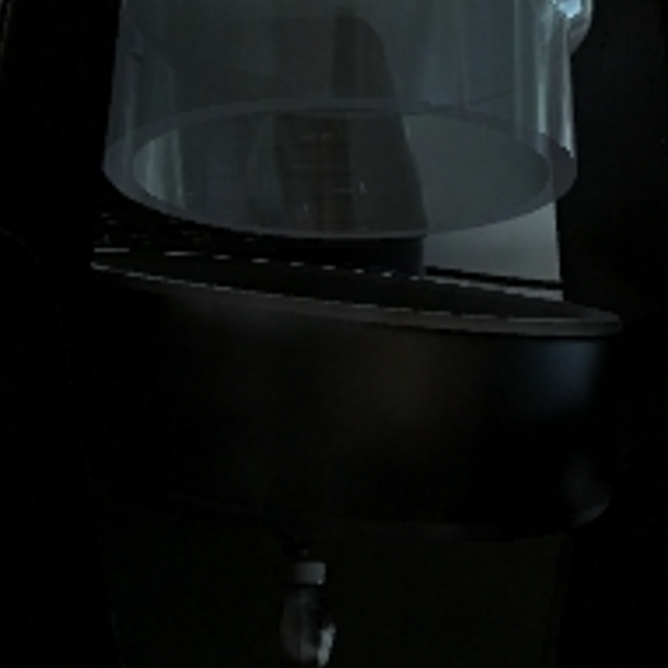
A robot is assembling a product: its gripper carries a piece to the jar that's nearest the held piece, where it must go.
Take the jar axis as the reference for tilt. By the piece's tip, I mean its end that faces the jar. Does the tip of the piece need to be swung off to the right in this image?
No.

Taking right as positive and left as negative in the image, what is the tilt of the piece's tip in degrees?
6°

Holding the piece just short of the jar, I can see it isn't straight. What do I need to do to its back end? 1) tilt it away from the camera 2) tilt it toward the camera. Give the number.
2
